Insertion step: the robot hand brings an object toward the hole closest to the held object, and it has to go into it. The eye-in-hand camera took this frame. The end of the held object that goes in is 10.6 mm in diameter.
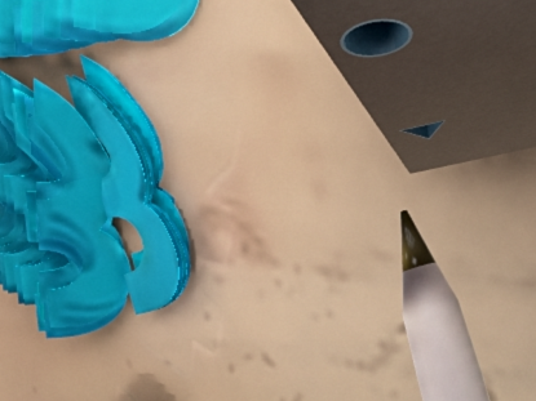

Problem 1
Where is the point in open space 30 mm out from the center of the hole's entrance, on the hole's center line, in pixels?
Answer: (402, 201)
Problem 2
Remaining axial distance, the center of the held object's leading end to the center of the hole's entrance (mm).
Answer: 31.2 mm
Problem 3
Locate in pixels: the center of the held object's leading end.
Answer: (403, 210)
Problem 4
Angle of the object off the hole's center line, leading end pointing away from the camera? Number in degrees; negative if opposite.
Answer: -9
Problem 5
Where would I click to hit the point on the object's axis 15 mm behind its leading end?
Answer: (427, 297)
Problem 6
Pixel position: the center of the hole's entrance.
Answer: (376, 38)
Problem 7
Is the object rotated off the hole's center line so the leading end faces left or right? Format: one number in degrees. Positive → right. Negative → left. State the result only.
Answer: -6
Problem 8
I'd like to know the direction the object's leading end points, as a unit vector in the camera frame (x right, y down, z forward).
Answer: [-0.27, -0.96, 0.08]
